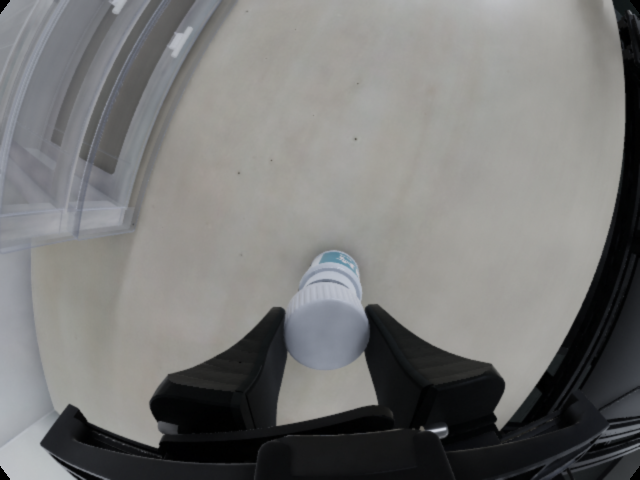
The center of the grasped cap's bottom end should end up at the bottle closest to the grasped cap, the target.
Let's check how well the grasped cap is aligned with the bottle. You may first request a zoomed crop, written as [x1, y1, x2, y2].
[270, 260, 380, 370]
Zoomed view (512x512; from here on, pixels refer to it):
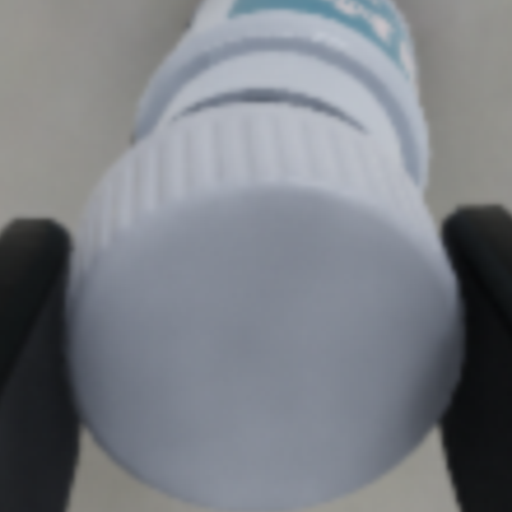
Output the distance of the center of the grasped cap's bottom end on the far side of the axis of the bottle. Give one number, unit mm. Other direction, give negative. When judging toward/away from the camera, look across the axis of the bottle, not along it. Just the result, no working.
-0.4
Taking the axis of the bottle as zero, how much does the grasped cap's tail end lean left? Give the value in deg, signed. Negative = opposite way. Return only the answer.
-9
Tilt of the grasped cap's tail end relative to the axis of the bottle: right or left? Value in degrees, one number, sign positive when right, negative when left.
9
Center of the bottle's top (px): (264, 224)
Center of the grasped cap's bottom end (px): (254, 267)
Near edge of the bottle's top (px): (293, 90)
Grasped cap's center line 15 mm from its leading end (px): (264, 345)
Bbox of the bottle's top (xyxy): [125, 88, 406, 348]
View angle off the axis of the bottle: 22°
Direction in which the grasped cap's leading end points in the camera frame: [-0.05, -0.20, 0.98]
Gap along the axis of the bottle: 12.8 mm
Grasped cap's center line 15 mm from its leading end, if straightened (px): (239, 334)
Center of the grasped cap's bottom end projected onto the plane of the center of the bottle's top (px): (264, 220)
